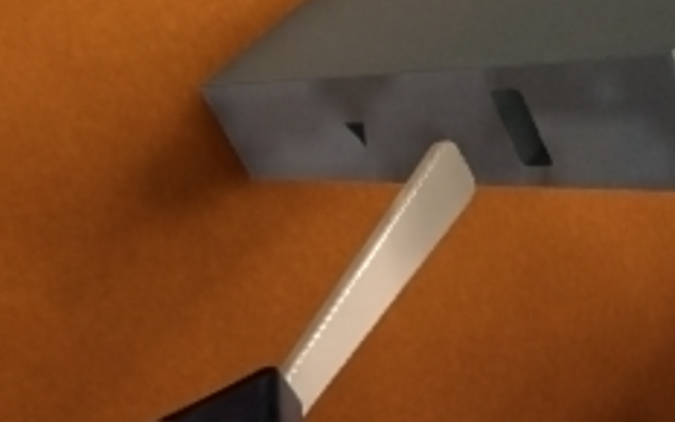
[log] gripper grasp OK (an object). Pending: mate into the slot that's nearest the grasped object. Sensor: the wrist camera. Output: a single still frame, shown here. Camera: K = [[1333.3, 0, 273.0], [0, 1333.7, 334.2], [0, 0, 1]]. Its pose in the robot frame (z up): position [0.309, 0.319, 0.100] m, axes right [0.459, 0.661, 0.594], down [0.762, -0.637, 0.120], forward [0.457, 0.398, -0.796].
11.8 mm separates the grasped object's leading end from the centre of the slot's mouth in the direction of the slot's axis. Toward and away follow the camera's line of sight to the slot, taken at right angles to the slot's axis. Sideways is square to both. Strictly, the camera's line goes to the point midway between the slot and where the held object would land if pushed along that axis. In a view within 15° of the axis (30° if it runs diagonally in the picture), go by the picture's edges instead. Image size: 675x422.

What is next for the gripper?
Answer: Tilt the object's rear end 7.5 degrees toward the top of the picture and 8.9 degrees away from the viewer, pivoting on its leading end. Shift the object 3 mm toward the bottom of the picture and 3 mm toward the viewer. Then guide it straight in.
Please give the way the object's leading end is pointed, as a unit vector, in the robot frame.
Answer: [-0.03, 0.98, -0.20]
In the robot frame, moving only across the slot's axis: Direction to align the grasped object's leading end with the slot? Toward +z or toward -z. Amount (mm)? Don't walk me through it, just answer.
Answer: +z, 4 mm
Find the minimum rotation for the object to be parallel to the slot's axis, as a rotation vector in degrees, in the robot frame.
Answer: [11, 0, -2]
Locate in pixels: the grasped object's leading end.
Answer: x=459, y=161
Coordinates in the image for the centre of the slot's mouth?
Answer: x=521, y=128
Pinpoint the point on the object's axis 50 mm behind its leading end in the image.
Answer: x=315, y=360
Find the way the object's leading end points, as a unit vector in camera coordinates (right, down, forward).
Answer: [0.51, -0.67, 0.53]
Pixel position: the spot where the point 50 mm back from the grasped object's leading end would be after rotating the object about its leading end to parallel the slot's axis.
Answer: x=267, y=347
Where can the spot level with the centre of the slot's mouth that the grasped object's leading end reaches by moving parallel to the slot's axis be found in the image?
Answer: x=500, y=122
